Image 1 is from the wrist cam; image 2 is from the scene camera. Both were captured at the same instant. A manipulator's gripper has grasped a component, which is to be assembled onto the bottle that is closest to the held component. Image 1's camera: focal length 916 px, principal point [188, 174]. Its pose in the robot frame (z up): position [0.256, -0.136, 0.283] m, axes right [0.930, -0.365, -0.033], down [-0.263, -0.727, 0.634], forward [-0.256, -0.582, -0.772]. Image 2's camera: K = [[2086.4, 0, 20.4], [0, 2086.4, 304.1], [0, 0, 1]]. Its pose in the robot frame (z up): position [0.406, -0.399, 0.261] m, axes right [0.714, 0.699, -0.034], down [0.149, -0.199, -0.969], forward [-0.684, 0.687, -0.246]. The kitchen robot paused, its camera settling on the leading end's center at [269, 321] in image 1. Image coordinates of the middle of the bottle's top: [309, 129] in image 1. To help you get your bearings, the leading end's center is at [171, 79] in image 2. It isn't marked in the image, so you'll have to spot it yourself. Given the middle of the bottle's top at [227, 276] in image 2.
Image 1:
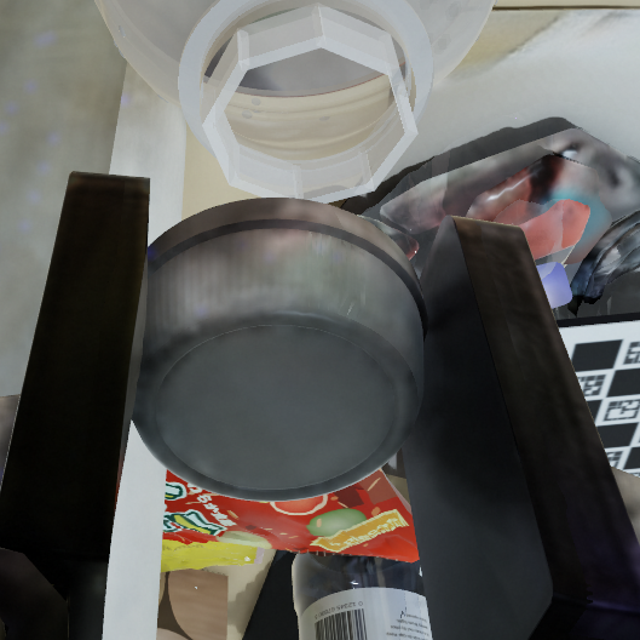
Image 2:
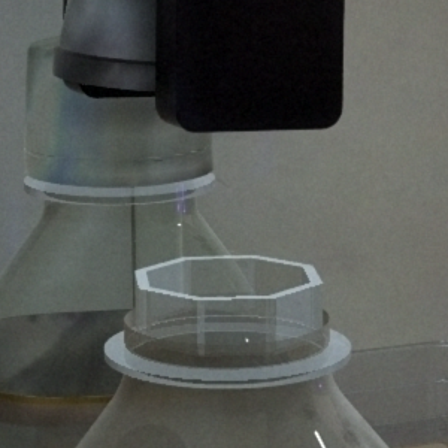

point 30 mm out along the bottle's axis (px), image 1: [333, 330]
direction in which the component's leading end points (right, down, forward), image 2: [-0.04, 0.98, 0.22]
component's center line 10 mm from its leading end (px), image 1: [274, 401]
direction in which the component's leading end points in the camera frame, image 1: [0.03, -0.58, 0.82]
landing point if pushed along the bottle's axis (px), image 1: [262, 161]

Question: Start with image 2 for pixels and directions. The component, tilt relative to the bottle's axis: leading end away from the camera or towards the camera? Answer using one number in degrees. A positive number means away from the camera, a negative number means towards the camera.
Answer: -2

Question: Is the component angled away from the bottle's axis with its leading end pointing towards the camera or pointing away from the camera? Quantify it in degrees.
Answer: towards, 2°
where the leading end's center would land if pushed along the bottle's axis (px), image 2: [174, 272]

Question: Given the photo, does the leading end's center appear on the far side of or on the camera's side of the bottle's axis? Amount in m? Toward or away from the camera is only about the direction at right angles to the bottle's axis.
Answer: far side, 0.002 m

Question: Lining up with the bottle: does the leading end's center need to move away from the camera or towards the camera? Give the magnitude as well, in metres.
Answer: towards, 0.002 m

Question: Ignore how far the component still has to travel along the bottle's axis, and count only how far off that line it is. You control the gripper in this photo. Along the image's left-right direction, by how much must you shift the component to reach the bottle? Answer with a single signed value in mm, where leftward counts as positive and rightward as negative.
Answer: -7 mm
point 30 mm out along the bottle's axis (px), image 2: [224, 39]
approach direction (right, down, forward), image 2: [0.03, 0.97, 0.25]

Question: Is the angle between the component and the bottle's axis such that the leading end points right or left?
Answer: left

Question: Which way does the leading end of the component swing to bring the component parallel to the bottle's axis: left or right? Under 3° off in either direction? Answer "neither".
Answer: right

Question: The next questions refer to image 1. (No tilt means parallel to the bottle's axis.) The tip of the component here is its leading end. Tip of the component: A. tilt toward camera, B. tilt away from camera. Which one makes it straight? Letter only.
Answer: A

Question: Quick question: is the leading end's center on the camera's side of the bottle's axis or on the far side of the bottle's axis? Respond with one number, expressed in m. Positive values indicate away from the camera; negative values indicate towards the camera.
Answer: 0.004
